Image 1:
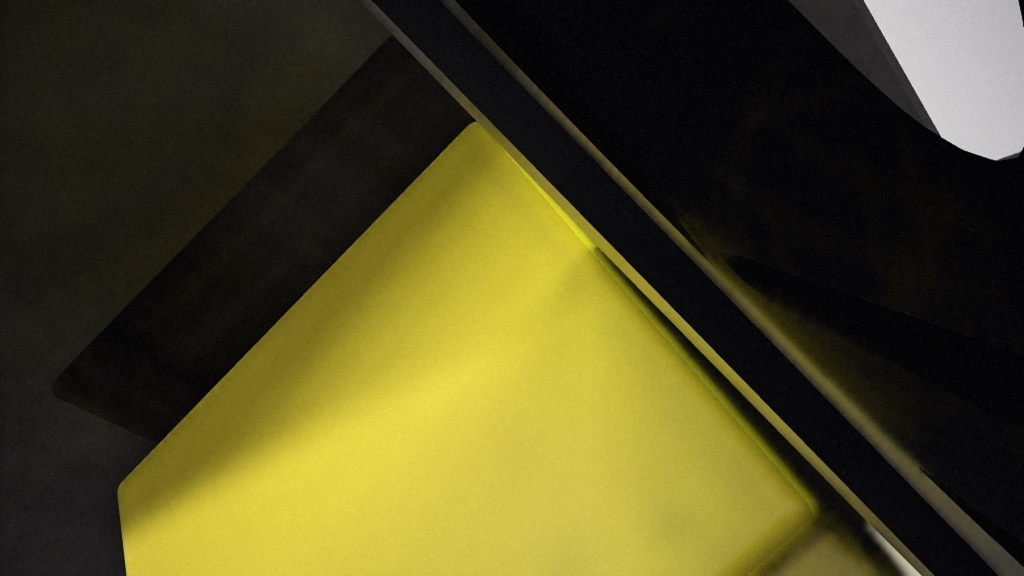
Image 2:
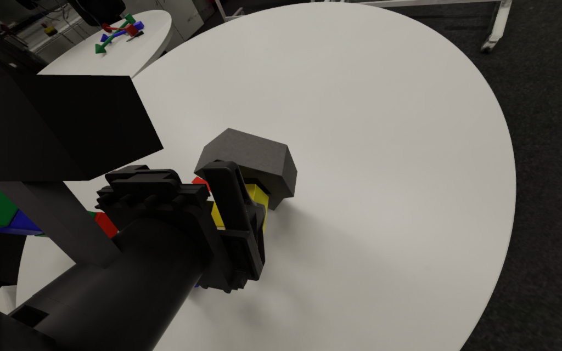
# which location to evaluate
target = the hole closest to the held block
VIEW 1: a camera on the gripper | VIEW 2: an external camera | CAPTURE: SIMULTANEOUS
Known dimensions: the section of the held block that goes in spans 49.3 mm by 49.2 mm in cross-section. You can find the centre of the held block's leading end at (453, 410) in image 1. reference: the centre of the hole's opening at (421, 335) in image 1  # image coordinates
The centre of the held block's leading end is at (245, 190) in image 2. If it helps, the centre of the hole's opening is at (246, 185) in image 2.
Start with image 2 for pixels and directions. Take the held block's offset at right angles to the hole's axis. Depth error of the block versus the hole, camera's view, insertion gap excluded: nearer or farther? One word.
farther
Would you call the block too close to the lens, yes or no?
No
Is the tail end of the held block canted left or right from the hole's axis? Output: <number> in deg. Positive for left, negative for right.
-4
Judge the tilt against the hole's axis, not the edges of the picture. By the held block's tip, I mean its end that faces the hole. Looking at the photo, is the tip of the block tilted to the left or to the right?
To the left.
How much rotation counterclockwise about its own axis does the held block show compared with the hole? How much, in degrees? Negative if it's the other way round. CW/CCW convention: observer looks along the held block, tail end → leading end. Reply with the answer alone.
-1
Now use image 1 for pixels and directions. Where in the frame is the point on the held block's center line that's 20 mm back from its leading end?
(527, 548)
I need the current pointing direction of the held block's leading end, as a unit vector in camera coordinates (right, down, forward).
[-0.38, -0.54, 0.75]
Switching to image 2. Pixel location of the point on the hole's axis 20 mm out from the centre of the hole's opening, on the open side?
(242, 201)
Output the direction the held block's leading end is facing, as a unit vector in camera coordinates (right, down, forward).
[0.09, -0.91, 0.41]
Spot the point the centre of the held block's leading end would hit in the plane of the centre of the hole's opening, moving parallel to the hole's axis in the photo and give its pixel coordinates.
(246, 188)
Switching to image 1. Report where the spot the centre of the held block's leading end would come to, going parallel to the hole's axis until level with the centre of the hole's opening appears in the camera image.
(443, 387)
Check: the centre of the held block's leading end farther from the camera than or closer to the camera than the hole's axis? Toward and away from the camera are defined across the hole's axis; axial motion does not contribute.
Farther
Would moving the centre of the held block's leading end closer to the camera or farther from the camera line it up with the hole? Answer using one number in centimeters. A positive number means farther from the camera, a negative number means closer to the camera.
-0.84
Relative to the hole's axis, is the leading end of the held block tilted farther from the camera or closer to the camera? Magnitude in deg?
0°
